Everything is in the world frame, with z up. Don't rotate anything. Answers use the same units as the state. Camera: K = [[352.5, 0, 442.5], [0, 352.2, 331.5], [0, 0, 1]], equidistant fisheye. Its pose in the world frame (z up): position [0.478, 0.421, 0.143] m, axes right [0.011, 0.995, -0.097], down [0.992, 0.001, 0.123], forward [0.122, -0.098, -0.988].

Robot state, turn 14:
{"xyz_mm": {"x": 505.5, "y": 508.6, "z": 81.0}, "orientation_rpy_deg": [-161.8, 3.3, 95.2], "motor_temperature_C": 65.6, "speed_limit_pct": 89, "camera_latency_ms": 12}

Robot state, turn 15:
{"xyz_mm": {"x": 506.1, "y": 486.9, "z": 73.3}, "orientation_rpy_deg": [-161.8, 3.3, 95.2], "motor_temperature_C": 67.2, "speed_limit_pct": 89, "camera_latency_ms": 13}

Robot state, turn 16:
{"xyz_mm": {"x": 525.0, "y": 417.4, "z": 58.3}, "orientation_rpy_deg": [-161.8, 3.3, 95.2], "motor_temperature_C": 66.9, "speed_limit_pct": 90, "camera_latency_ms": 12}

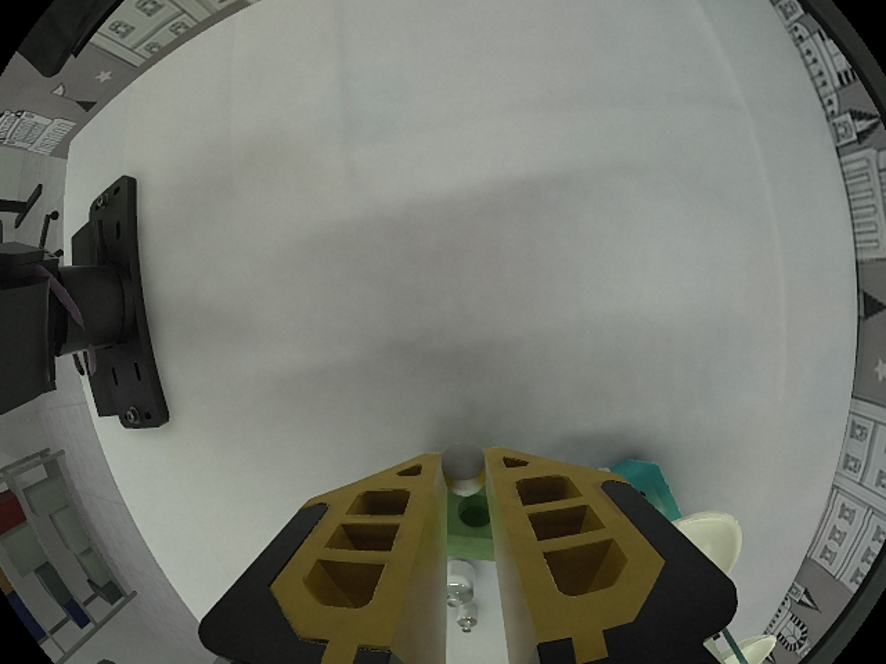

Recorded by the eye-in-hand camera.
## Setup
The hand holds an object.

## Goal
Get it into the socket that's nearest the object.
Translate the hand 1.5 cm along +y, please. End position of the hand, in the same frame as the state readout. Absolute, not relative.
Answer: {"x": 525.0, "y": 432.4, "z": 58.3}
